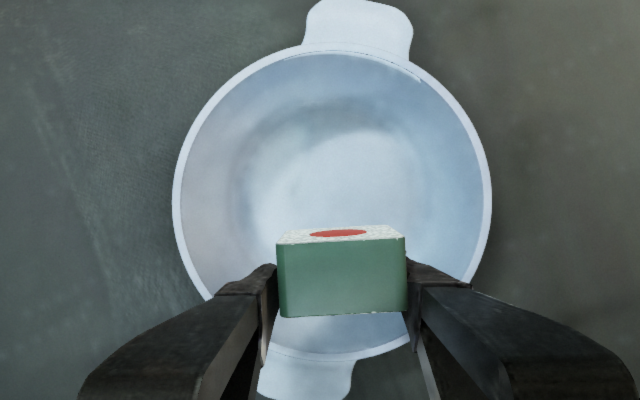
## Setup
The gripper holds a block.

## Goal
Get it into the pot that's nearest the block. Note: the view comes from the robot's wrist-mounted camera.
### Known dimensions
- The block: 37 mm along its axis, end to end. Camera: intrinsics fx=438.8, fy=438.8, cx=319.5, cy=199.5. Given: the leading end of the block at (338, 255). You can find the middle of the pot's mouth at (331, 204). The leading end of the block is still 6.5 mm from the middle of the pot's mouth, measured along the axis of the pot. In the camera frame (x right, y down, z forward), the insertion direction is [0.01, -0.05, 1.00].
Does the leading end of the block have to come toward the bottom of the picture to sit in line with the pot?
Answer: no

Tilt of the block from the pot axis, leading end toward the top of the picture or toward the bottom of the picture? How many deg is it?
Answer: 0 degrees

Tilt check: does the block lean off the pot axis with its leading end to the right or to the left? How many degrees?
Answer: 0 degrees

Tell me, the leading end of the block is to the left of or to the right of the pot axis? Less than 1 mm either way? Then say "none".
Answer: right

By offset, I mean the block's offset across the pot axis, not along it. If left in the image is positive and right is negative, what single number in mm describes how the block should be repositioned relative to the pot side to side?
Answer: +2 mm

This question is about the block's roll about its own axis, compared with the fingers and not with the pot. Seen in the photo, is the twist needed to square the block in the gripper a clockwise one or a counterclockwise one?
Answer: It's a clockwise twist.

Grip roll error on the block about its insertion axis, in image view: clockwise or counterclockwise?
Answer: counterclockwise

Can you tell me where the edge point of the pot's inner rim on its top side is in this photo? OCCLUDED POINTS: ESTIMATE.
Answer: (331, 49)

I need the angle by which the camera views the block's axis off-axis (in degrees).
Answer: 10

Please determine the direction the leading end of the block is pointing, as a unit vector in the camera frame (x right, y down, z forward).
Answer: [0.01, -0.04, 1.00]

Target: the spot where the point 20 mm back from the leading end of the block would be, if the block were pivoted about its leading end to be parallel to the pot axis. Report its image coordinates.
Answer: (340, 266)

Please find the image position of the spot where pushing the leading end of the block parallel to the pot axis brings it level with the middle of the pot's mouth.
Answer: (337, 252)
